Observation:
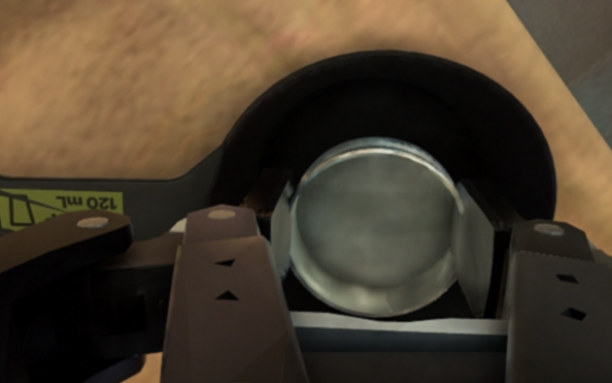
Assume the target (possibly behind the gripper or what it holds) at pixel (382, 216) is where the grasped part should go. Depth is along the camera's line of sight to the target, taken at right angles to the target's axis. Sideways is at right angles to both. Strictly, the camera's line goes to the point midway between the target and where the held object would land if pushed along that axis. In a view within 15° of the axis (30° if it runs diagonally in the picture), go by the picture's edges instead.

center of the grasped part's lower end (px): [376, 216]
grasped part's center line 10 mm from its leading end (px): [375, 234]
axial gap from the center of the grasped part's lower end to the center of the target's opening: 4 mm
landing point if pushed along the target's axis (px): [374, 210]
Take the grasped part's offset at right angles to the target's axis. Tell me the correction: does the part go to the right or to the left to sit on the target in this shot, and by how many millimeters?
To the right, 2 millimeters
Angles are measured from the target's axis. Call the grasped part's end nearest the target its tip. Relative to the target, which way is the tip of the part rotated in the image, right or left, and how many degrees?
Right, 10.2 degrees
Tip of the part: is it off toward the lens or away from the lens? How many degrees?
Toward the lens, 4.3°
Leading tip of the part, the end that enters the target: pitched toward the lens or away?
Toward the lens
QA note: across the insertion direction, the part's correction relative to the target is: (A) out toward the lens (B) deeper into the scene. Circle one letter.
B
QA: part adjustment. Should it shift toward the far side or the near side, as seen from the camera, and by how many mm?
Far side, 2 mm
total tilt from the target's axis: 11.1°
